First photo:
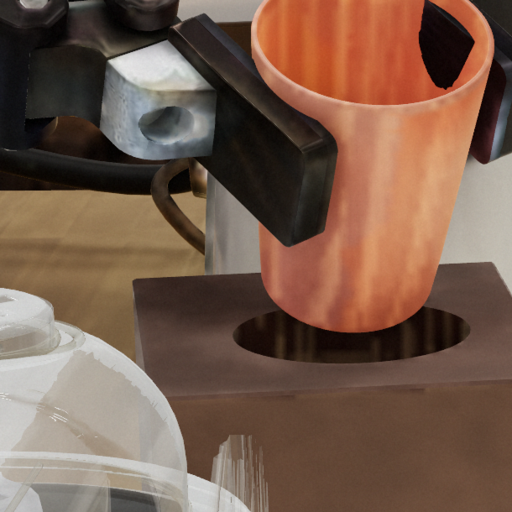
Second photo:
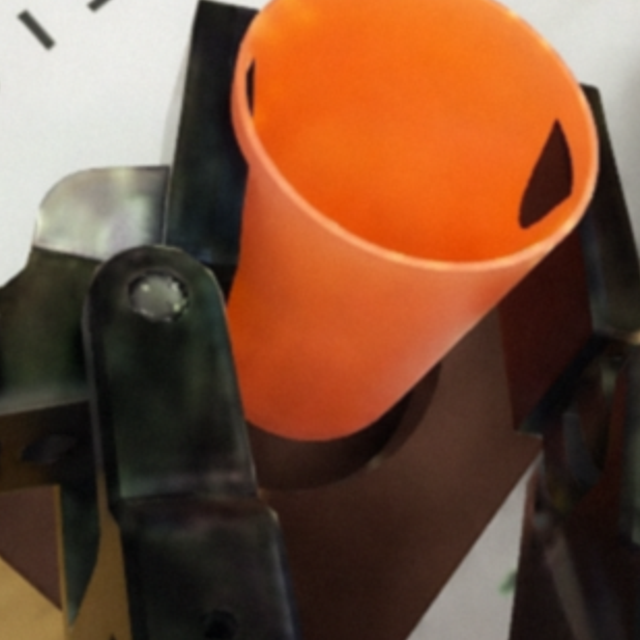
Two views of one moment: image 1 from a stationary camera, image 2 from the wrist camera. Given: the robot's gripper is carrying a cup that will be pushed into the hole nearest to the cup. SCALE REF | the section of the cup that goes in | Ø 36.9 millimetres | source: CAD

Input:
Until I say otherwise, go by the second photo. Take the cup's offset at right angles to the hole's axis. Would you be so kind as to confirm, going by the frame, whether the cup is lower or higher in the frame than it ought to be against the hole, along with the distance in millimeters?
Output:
Lower, 1 mm

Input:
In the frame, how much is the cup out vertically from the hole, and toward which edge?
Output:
1 mm, toward the bottom edge

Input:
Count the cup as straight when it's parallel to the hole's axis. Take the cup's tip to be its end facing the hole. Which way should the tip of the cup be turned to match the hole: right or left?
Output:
Right

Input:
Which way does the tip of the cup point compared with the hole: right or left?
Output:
Left

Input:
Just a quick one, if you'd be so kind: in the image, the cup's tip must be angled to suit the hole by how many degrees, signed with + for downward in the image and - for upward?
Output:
-22°

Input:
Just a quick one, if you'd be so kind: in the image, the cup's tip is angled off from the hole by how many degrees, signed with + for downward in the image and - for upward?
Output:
+22°
